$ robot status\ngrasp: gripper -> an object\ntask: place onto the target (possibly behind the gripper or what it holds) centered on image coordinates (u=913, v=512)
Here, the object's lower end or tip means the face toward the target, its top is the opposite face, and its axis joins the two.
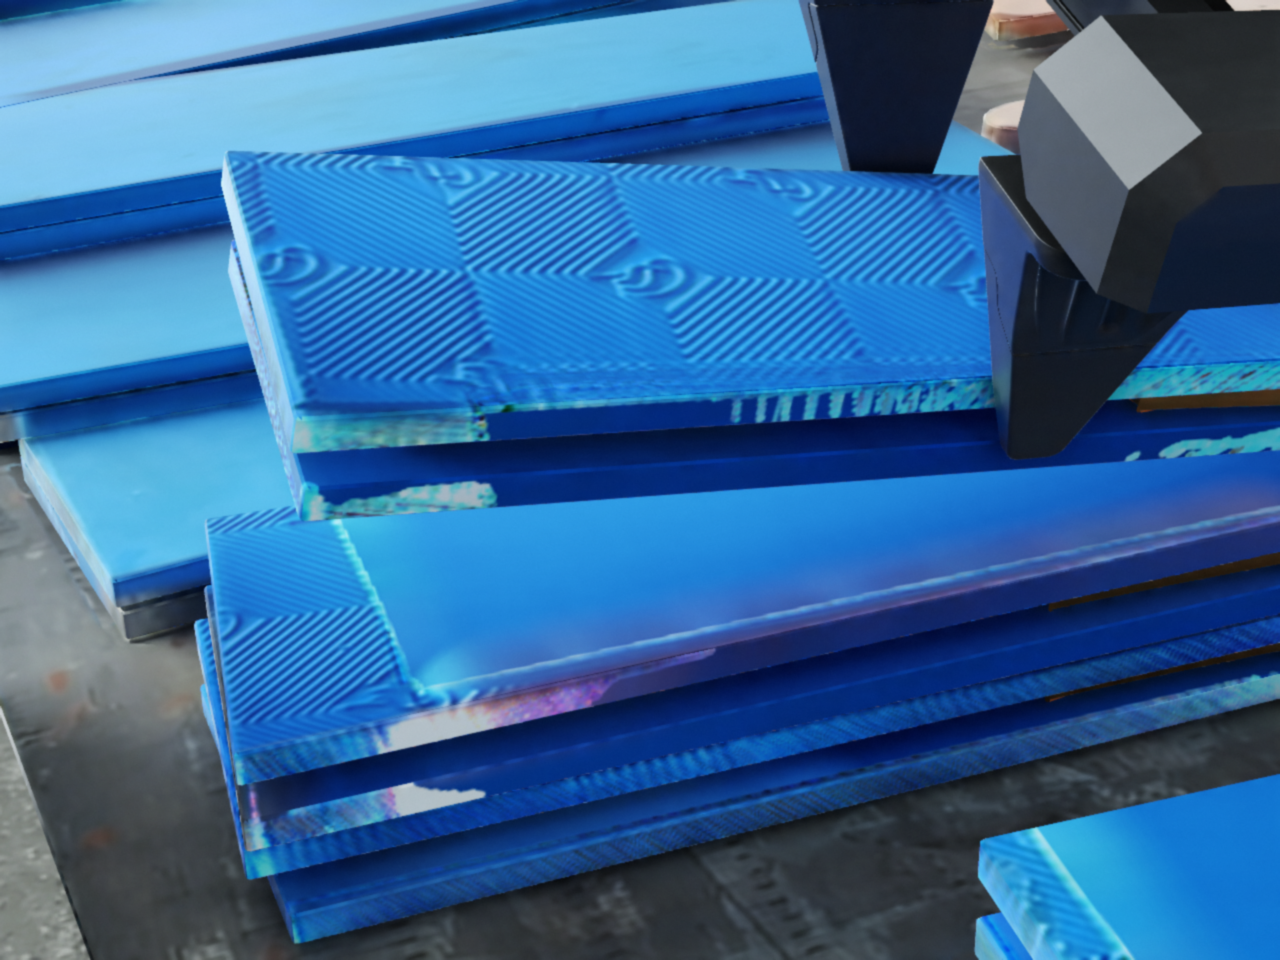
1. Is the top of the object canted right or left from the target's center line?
right

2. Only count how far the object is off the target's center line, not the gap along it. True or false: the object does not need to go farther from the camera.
False

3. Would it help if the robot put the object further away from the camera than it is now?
Yes

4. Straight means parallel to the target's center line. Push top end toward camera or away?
away

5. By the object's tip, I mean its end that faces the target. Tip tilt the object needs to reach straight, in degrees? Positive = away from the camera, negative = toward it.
-4°

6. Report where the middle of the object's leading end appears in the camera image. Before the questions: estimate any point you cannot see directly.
(986, 378)

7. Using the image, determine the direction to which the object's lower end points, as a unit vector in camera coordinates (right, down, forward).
[-0.19, 0.79, 0.59]

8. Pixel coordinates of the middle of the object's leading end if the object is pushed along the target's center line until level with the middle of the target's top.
(977, 518)
